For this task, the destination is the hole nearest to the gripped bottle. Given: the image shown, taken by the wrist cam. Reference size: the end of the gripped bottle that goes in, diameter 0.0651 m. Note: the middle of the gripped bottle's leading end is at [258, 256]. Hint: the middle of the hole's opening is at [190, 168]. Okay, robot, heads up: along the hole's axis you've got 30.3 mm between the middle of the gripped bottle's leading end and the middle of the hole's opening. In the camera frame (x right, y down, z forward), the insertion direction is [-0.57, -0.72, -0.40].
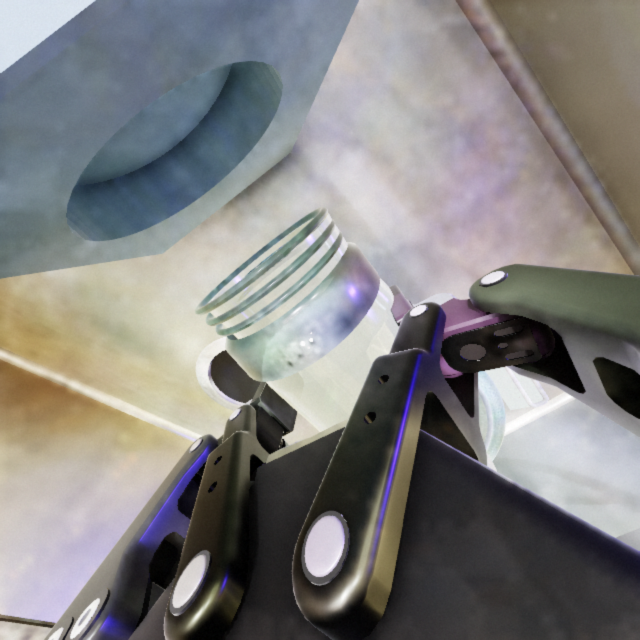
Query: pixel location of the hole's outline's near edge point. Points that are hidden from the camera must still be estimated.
[143, 108]

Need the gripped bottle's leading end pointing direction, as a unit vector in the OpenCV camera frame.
[-0.57, -0.71, -0.41]

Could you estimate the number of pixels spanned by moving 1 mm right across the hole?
3.5

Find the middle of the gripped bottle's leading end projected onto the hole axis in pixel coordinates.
[261, 256]

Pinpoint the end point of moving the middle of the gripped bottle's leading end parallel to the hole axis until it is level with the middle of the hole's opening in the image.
[197, 181]

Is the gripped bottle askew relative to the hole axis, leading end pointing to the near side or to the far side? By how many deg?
0°

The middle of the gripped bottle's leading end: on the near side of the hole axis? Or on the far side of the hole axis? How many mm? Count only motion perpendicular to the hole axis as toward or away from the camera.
Far side, 14.0 mm

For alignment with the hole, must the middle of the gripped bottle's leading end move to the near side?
Yes

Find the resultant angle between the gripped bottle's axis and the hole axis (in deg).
1°
